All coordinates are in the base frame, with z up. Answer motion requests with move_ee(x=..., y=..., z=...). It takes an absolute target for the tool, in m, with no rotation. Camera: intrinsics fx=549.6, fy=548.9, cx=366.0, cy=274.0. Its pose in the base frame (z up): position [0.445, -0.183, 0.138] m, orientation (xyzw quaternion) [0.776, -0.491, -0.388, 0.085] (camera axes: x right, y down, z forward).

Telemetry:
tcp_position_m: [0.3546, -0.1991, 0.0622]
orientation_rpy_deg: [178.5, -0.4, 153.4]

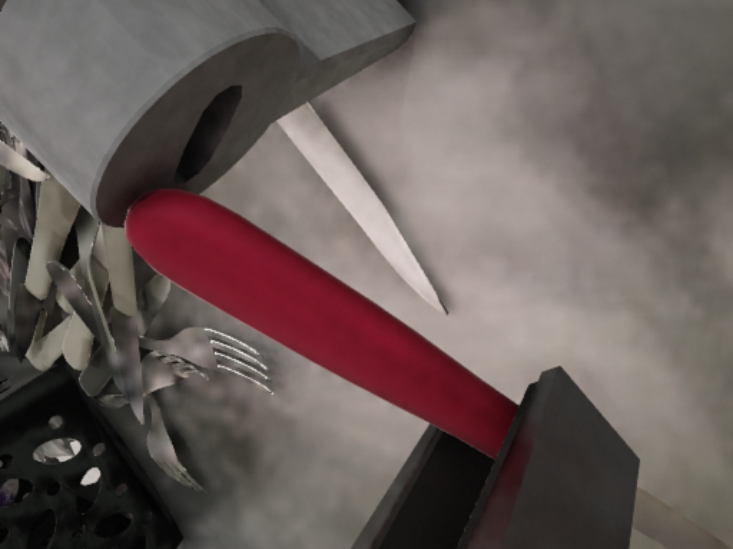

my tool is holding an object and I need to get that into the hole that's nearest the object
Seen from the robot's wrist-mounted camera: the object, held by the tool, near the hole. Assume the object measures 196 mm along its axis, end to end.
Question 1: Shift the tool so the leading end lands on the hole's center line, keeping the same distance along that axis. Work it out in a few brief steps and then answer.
Now at [0.3546, -0.1991, 0.0622]
Move by [0.0068, -0.0026, -0.0137]
x: 0.3546 + 0.0068 = 0.3614
y: -0.1991 - 0.0026 = -0.2017
z: 0.0622 - 0.0137 = 0.0485
Final answer: move_ee(x=0.3614, y=-0.2017, z=0.0485)
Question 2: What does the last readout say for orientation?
[178.5, -0.4, 153.4]
